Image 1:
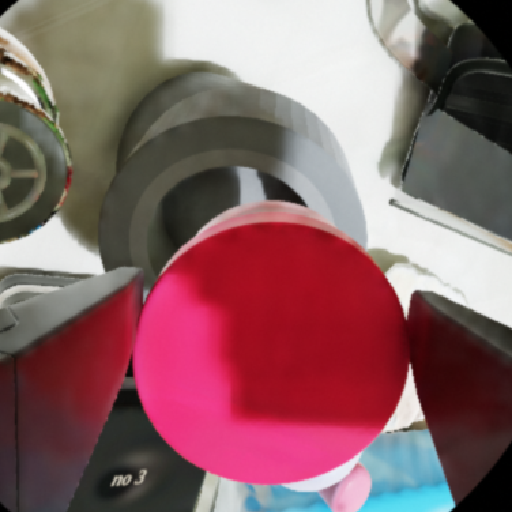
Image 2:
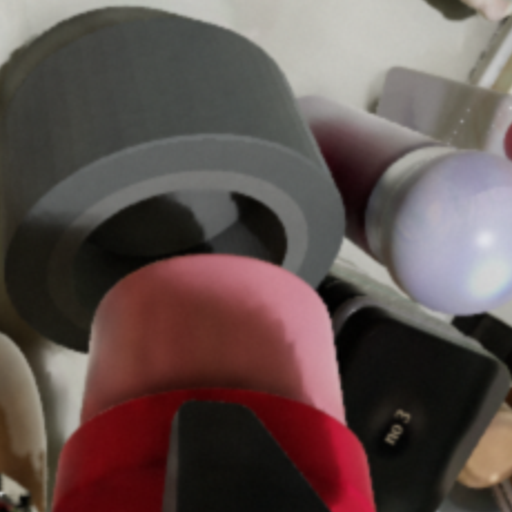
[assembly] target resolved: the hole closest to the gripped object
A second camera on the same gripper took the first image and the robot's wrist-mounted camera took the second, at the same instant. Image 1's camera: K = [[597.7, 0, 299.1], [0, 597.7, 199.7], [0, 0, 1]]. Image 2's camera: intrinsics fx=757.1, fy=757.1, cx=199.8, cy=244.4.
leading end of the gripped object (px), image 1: [269, 290]
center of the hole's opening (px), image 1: [233, 247]
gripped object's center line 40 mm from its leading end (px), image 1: [272, 352]
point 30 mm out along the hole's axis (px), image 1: [225, 299]
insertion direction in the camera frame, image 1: [-0.03, -0.38, 0.92]
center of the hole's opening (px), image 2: [181, 266]
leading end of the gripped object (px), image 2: [211, 331]
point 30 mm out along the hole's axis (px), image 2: [207, 373]
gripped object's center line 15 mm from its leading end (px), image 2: [211, 393]
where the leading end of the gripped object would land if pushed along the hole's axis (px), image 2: [185, 235]
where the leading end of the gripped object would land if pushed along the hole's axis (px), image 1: [271, 244]
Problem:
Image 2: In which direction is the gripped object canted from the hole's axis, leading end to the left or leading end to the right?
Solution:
right
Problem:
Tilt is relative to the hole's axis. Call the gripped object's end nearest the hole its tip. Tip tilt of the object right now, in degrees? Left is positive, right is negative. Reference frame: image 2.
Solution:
-11°
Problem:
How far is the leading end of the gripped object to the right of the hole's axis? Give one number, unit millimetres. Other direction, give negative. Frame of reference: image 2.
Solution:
3.0
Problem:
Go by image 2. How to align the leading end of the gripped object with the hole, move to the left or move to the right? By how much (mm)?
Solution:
left, 3.0 mm
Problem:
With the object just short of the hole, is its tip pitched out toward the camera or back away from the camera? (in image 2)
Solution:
Back away from the camera
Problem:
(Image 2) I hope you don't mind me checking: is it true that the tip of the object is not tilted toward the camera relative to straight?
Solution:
Yes
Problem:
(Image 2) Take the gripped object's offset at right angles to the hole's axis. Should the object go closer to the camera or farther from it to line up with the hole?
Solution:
Farther
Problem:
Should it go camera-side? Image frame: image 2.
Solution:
No.
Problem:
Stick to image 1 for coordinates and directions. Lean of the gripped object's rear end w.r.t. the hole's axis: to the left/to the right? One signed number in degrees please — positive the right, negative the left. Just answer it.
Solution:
0
